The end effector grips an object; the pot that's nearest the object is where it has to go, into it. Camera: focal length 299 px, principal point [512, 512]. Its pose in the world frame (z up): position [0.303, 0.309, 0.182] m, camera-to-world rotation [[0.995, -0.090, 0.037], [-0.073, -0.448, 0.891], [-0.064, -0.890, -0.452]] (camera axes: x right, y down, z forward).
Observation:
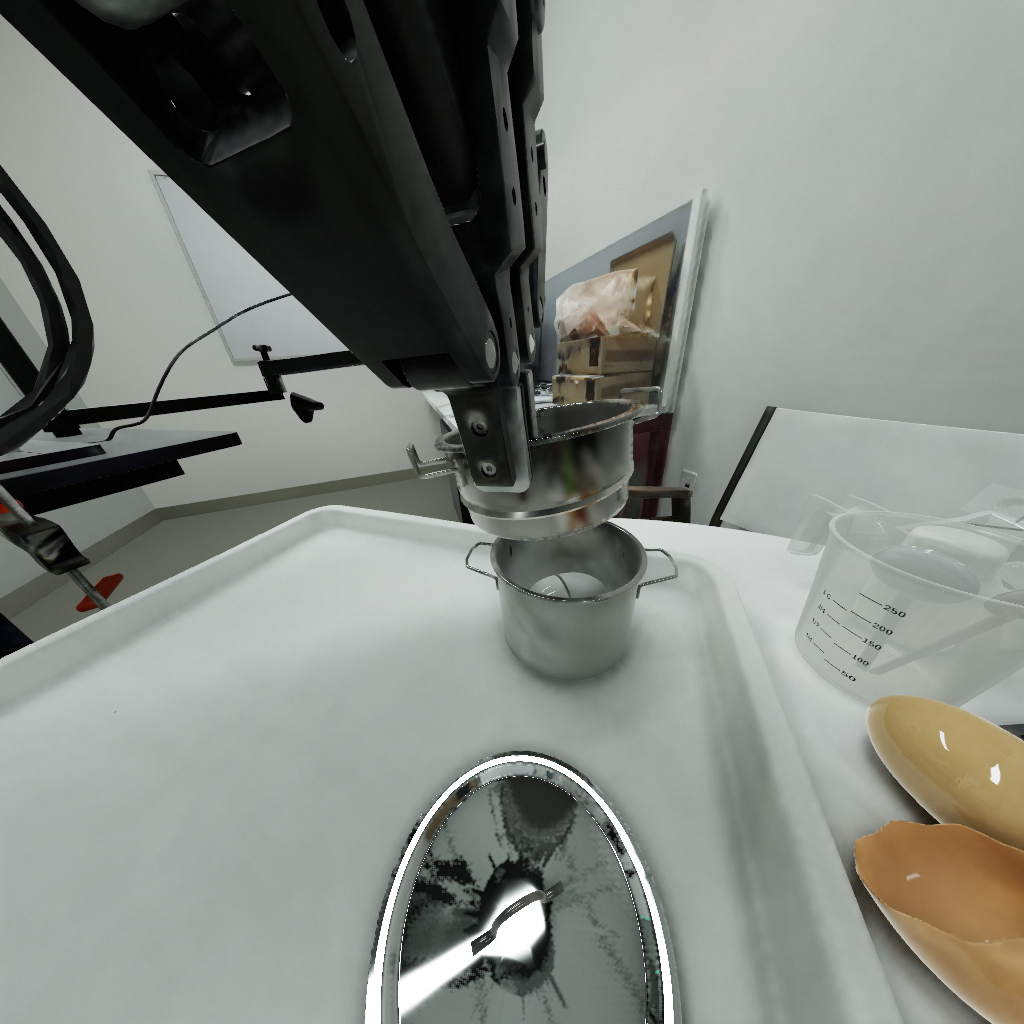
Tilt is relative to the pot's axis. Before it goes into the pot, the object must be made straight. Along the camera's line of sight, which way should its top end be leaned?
Toward the camera
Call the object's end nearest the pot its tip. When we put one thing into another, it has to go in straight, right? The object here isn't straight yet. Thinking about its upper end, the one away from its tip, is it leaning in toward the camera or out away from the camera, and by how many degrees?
Out away from the camera, 2 degrees.
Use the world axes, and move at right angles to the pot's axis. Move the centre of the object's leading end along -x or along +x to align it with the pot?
+x
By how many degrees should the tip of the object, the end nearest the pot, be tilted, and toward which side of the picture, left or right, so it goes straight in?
7° to the left
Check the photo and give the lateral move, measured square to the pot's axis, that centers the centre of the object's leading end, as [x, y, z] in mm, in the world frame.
[13.5, 11.6, 0.0]
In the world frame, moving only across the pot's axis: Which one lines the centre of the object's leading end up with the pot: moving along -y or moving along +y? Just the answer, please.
+y
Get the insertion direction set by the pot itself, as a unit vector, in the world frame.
[0.00, 0.00, -1.00]
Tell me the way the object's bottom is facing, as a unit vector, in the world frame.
[0.12, -0.06, -0.99]
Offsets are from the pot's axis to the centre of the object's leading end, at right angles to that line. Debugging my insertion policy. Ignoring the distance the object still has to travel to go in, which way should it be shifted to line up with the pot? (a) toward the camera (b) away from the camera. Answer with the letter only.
b
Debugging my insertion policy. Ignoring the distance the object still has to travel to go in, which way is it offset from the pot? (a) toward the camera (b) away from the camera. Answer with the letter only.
a
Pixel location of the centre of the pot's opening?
[565, 547]
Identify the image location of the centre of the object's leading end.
[547, 504]
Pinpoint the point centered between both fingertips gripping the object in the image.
[509, 478]
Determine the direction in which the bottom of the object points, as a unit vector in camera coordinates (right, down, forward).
[0.19, 0.90, 0.40]
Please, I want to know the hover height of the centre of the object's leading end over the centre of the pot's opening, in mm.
37.5 mm
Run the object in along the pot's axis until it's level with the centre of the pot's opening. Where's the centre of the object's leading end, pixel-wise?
[547, 560]
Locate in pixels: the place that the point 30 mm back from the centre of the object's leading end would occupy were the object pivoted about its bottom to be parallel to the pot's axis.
[546, 450]
